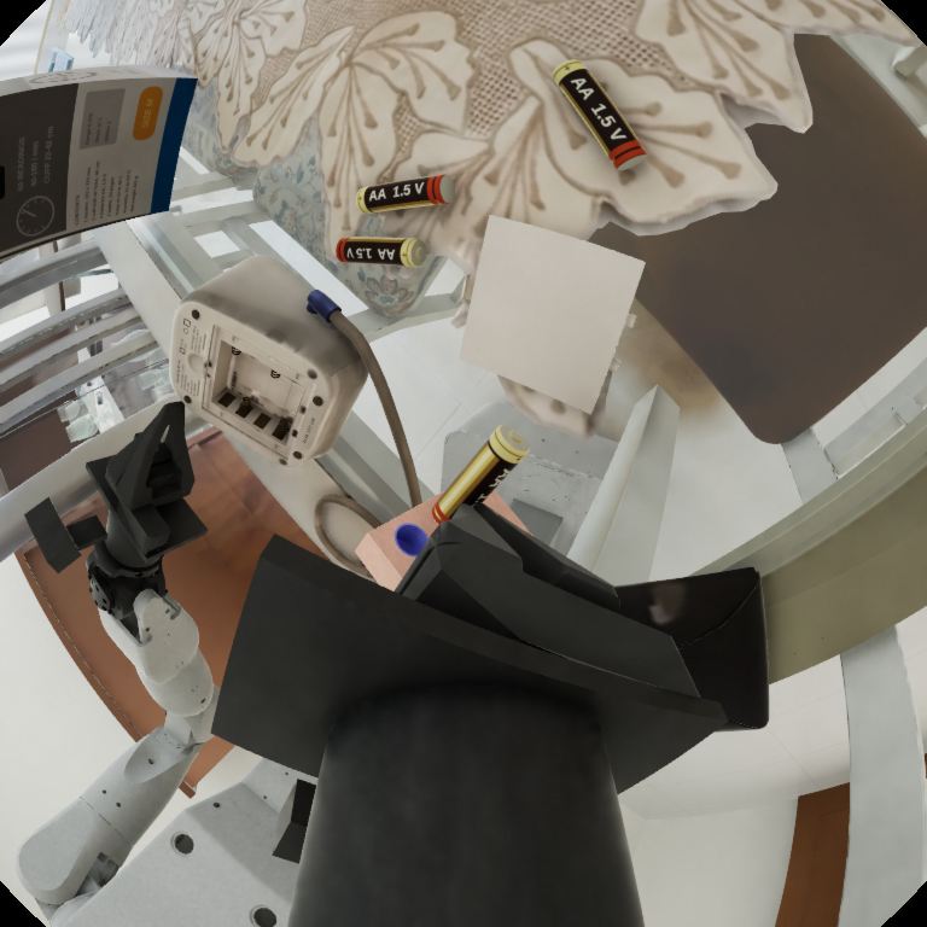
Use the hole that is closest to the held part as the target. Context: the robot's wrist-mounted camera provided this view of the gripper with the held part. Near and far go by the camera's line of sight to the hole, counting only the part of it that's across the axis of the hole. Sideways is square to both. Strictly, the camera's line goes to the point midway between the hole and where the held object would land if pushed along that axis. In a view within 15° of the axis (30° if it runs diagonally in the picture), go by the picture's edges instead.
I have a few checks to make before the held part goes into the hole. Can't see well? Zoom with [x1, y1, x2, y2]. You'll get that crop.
[350, 400, 530, 580]
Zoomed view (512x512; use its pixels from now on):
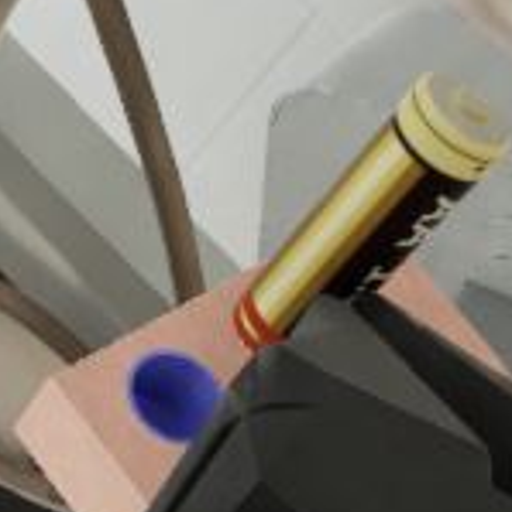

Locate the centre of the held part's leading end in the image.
(272, 333)

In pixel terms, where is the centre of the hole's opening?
(176, 396)

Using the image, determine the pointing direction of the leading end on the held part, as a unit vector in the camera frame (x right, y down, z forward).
[-0.53, 0.65, 0.55]

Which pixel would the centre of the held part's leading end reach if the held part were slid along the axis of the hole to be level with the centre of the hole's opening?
(208, 399)

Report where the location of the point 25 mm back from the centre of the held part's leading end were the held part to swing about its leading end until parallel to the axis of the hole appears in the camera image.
(359, 240)

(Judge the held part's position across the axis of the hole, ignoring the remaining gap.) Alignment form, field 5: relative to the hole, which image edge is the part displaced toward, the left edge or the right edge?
Right edge

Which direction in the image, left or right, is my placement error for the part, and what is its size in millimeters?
Right, 4.1 mm

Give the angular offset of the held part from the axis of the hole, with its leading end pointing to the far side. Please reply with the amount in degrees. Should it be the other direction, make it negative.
-7

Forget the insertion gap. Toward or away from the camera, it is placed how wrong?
Too far away from the camera
